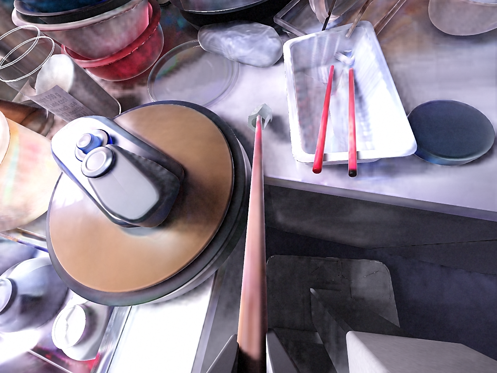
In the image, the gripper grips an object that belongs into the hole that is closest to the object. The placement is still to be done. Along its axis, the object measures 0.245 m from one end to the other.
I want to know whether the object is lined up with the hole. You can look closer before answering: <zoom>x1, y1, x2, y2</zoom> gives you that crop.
<zoom>220, 60, 320, 160</zoom>
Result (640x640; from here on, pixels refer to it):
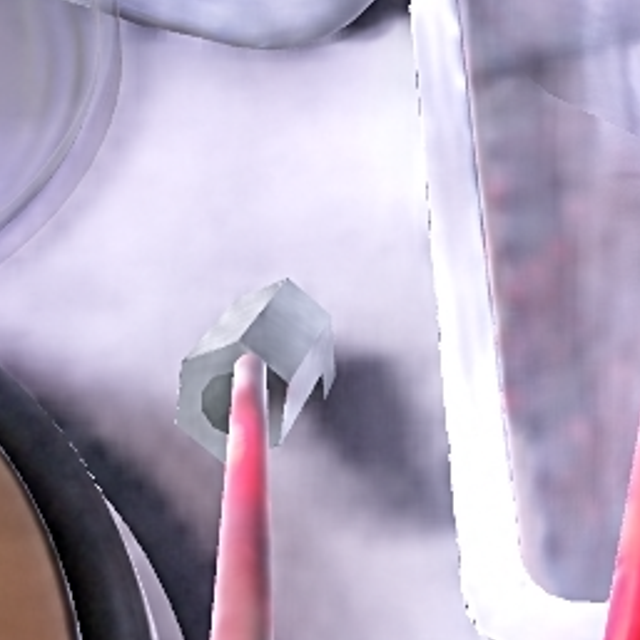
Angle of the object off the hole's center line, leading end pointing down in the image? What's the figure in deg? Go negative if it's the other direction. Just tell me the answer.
-1
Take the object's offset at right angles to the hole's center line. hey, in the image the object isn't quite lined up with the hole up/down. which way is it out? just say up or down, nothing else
up
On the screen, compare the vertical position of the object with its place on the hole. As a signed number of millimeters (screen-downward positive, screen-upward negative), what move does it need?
+8 mm
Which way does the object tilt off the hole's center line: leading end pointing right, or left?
left
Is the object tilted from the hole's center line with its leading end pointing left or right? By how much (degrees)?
left, 12°
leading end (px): (250,367)
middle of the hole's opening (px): (230,404)
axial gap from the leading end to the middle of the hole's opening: 2 mm
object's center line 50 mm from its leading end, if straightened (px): (183,460)
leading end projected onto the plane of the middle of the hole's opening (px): (252,364)
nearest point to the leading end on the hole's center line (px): (228,408)
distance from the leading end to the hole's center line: 10 mm
